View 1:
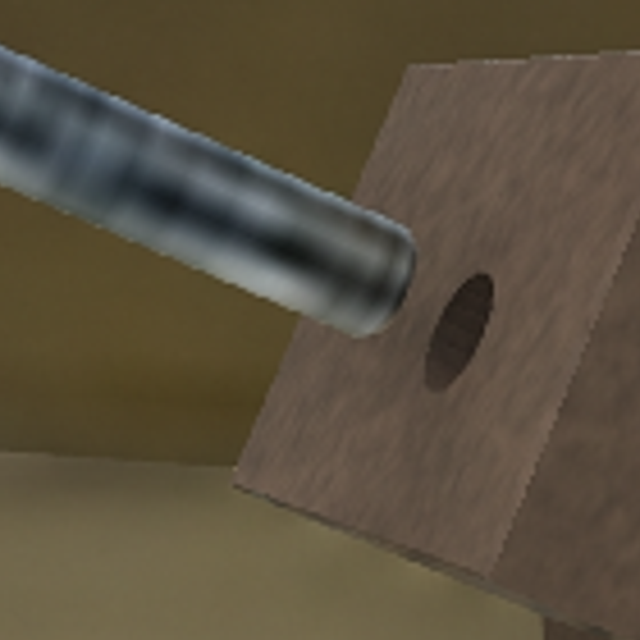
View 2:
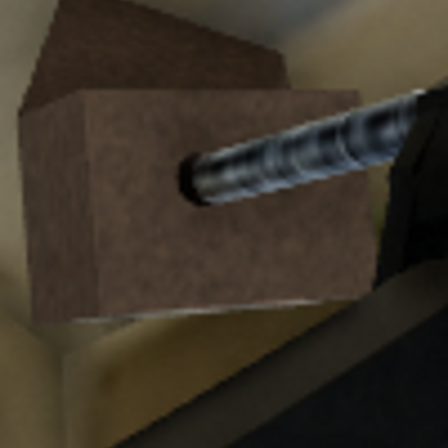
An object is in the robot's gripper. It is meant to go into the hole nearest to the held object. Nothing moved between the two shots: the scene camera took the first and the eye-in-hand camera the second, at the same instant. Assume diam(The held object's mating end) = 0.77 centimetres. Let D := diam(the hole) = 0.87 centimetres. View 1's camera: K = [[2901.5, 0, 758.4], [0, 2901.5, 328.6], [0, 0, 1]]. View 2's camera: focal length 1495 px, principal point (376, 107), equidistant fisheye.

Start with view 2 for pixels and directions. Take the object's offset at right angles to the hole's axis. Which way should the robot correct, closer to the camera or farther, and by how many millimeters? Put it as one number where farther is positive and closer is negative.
+2 mm
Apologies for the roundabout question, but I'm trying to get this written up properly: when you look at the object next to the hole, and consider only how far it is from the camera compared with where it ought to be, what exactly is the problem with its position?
It's too close to the camera
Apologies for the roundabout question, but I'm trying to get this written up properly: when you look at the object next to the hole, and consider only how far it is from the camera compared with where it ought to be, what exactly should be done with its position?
Move it farther from the camera
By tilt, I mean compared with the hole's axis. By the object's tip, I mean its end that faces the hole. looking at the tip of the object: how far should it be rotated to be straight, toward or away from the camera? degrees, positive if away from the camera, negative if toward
+4°
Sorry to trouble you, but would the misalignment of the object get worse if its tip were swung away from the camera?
No
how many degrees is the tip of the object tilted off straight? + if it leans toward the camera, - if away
+4°
